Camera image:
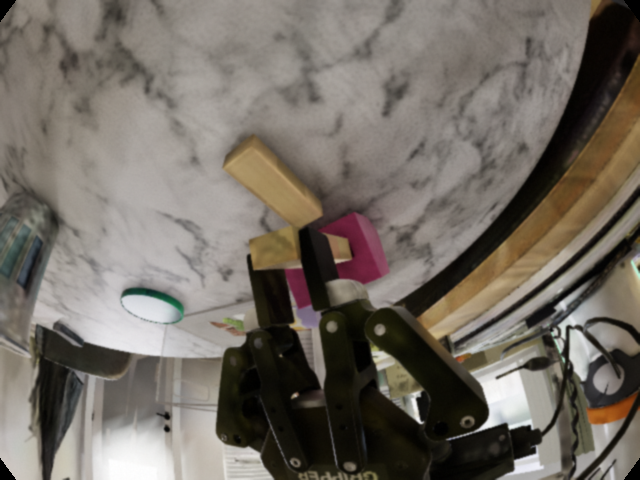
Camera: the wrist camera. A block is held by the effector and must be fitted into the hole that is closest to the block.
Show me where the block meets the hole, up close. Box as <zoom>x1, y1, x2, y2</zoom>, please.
<zoom>260, 200, 380, 320</zoom>
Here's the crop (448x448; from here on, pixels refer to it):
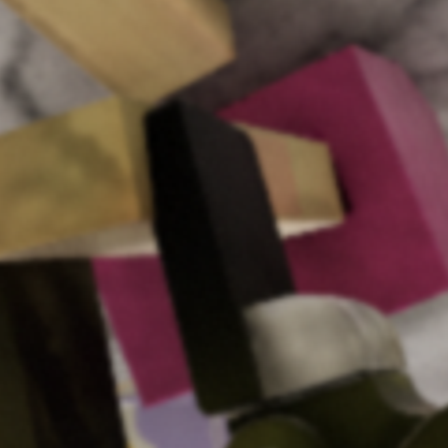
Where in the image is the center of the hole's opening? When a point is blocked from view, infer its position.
[276, 197]
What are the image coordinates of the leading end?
[275, 198]
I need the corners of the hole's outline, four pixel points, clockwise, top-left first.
[202, 185], [320, 128], [354, 210], [233, 263]
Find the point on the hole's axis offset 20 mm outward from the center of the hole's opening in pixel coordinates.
[234, 200]
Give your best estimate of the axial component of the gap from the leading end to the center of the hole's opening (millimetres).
4.7
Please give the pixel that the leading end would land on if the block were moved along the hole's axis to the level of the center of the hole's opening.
[284, 197]
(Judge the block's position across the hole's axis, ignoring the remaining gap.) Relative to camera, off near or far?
Near
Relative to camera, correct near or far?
Far
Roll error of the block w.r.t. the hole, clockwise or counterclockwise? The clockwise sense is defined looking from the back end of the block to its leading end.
clockwise
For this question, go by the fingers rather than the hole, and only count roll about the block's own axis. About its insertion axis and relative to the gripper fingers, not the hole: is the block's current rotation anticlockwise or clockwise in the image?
clockwise
